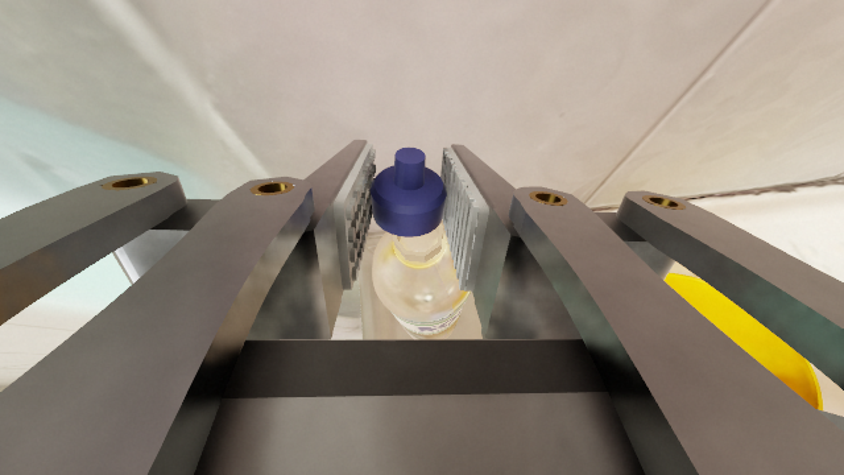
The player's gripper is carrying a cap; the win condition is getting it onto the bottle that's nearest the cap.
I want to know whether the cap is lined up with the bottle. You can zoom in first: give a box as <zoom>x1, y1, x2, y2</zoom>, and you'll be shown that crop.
<zoom>330, 120, 480, 270</zoom>
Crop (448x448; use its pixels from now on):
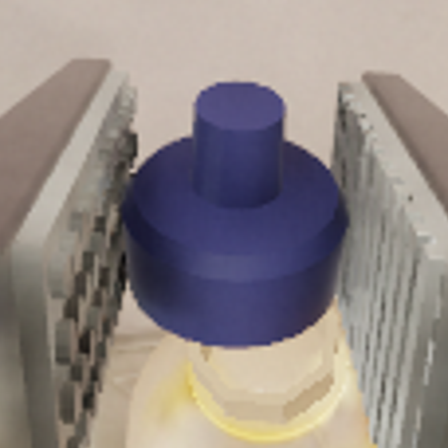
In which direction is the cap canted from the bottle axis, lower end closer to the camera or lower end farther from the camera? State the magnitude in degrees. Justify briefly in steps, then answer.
Lower end at (233, 270)
20 mm back along its center line: (239, 122)
If it were straight, that would be at (214, 163)
The difference has a component of 42.8 px farther from the camera
At about 8.08 px/mm, that's 42.8 / 8.08 = 5.3 mm
Its tail end leans asin(5.3 / 20) = 15° that way, so its lower end points closer to the camera
Final answer: 15° closer
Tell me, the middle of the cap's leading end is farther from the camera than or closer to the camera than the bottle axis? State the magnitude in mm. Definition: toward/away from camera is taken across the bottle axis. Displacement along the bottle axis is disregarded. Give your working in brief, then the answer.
Lower end at (233, 270), bottle at (264, 336)
Gap along the axis ≈ 11.5 mm
Pushed straight on, it lands at (242, 315)
Its miss has a component of 23.7 px farther from the camera
Scale that way ≈ 6.85 px/mm
Offset = 23.7 / 6.85 = 3.5 mm
Final answer: 3.5 mm farther
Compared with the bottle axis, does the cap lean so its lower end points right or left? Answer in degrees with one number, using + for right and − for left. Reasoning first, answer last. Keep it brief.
Lower end at (233, 270)
20 mm back along its center line: (239, 122)
If it were straight, that would be at (214, 163)
The difference has a component of 31.2 px right
At about 10.2 px/mm, that's 31.2 / 10.2 = 3.1 mm
Its tail end leans asin(3.1 / 20) = 9° that way, so its lower end points left
Final answer: -9
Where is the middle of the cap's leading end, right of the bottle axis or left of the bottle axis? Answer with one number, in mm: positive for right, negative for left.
-2.5
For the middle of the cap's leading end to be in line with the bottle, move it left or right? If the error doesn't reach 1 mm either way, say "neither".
right
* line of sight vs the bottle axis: 27°
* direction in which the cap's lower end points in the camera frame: [-0.06, 0.67, 0.74]
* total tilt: 18°
